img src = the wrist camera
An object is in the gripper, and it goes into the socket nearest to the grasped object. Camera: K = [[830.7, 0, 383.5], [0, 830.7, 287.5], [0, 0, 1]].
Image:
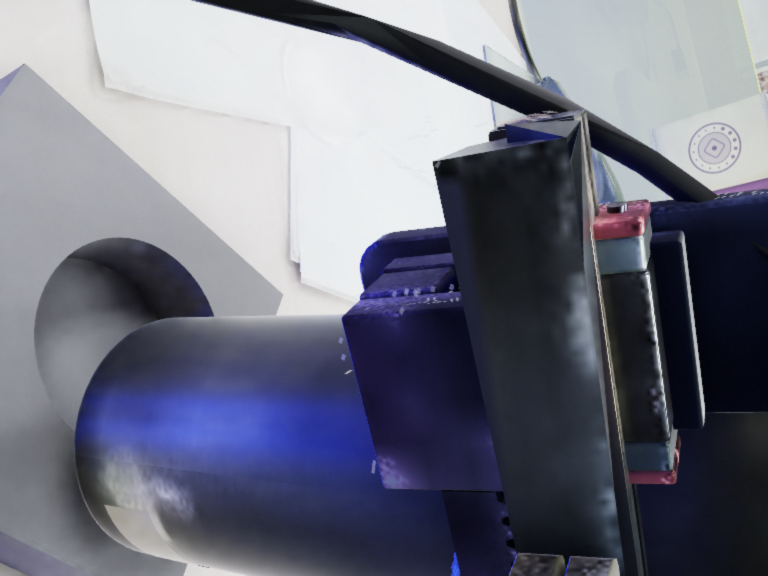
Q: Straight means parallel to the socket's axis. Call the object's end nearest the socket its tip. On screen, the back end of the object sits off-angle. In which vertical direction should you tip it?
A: Up
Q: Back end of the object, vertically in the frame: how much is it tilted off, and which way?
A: 10°, down
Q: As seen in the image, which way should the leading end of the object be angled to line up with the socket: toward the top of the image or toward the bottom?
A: bottom
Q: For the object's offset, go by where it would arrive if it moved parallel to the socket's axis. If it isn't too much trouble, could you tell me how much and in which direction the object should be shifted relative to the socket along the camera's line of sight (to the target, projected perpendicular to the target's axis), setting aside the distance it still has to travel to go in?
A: 10 mm away from the camera
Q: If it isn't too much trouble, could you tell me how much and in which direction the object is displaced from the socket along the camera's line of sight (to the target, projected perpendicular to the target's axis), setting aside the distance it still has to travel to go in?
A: 10 mm toward the camera
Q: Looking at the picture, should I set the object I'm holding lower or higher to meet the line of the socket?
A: higher
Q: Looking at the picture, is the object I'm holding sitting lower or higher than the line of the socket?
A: lower
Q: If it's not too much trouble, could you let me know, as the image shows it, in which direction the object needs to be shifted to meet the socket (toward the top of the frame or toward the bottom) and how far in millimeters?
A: Toward the top of the frame, 30 mm
